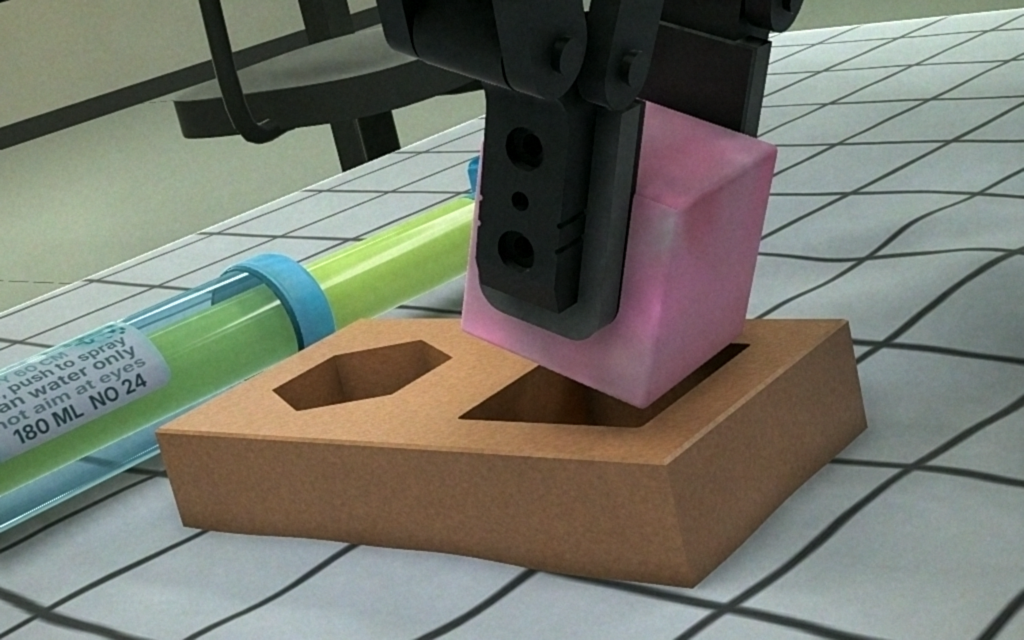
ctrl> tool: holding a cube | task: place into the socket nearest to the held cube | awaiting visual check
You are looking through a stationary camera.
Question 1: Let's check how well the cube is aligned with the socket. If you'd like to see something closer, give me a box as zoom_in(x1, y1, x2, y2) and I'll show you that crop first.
zoom_in(330, 150, 810, 630)
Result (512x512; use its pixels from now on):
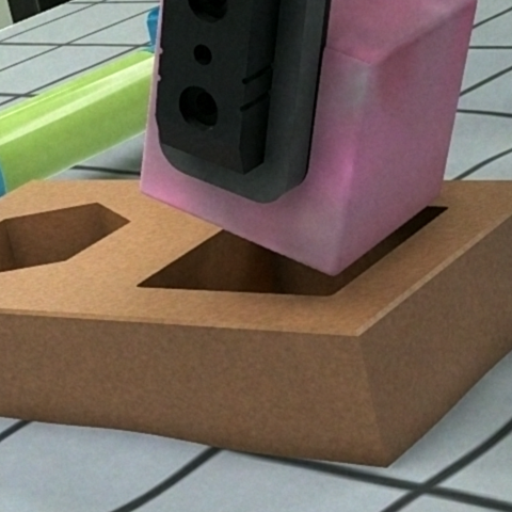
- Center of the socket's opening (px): x=293, y=246
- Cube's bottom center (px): x=291, y=196
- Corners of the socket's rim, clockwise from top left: x=132, y=287, x=261, y=203, x=452, y=205, x=331, y=296
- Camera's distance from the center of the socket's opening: 28.8 cm
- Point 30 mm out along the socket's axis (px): x=252, y=62
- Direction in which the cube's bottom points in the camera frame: [-0.10, 0.87, 0.48]
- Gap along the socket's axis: 8.4 mm
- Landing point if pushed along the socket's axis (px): x=302, y=246
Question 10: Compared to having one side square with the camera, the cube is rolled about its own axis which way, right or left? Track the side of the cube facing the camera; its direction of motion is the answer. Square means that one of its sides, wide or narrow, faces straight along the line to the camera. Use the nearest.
Left
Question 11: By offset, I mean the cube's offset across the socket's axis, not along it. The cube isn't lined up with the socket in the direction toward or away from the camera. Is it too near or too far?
Too near
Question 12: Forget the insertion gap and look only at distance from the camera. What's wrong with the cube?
Too close to the camera.
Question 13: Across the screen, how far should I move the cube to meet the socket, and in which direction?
1.4 mm to the left
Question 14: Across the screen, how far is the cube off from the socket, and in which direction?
1.4 mm to the right
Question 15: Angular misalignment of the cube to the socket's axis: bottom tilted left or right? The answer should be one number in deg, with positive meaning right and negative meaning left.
-18
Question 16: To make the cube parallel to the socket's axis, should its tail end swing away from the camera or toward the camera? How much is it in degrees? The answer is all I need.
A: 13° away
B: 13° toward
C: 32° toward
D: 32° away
A
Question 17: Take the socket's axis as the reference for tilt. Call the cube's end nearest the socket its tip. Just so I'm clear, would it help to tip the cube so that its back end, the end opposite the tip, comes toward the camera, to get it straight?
No
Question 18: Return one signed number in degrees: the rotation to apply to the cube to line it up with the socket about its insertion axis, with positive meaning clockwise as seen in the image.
2
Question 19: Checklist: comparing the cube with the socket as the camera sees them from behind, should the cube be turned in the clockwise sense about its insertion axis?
Yes
